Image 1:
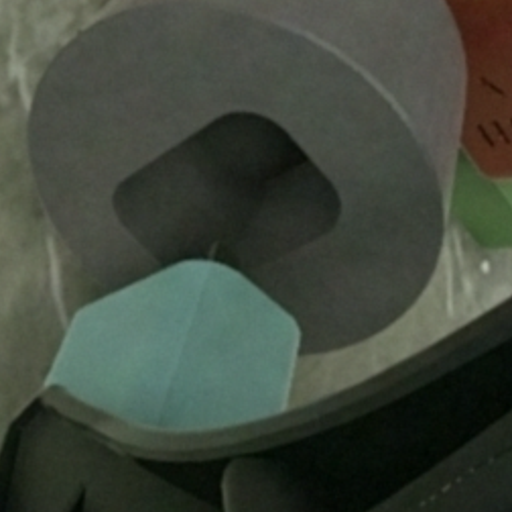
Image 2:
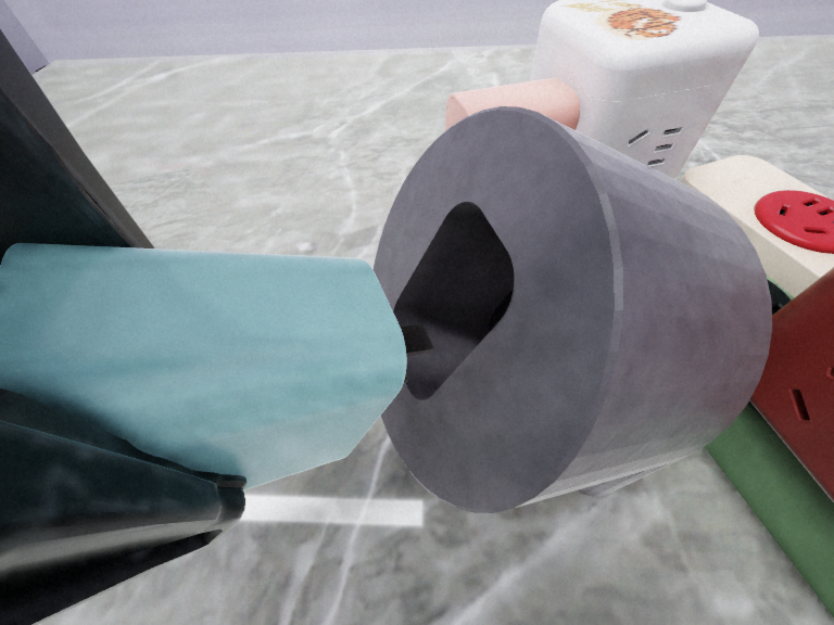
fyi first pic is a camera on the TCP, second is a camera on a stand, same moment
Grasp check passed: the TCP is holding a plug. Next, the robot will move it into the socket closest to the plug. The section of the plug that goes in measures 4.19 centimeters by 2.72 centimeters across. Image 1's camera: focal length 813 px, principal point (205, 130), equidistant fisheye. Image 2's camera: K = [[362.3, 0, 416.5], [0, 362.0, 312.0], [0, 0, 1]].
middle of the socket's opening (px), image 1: (220, 207)
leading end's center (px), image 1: (204, 260)
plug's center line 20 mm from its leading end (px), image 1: (176, 345)
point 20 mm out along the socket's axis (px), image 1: (181, 281)
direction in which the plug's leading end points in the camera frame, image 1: [0.24, -0.64, 0.73]
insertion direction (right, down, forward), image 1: [0.34, -0.54, 0.77]
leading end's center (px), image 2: (416, 354)
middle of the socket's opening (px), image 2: (438, 307)
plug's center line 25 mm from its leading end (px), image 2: (304, 371)
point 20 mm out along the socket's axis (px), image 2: (352, 299)
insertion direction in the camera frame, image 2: [0.86, 0.06, 0.50]
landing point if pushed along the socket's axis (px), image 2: (428, 354)
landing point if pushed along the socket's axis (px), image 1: (210, 249)
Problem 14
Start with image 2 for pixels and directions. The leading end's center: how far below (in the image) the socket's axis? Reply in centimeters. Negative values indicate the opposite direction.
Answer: 1.07
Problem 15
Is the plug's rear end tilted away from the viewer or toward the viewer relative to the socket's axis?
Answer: toward
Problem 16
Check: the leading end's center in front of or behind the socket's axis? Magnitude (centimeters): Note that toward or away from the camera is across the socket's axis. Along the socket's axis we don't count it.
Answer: 0.30 cm behind
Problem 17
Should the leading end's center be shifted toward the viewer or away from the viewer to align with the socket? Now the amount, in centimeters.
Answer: 0.30 cm toward
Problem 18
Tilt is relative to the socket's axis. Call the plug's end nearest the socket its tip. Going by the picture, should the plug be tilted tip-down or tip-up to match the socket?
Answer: tip-down
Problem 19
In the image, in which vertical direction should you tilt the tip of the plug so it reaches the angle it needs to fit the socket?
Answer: Down
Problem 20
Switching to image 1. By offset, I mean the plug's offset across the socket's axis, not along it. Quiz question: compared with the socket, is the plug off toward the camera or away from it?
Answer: Away from it
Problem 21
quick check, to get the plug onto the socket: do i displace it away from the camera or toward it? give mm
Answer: toward the camera, 11.0 mm
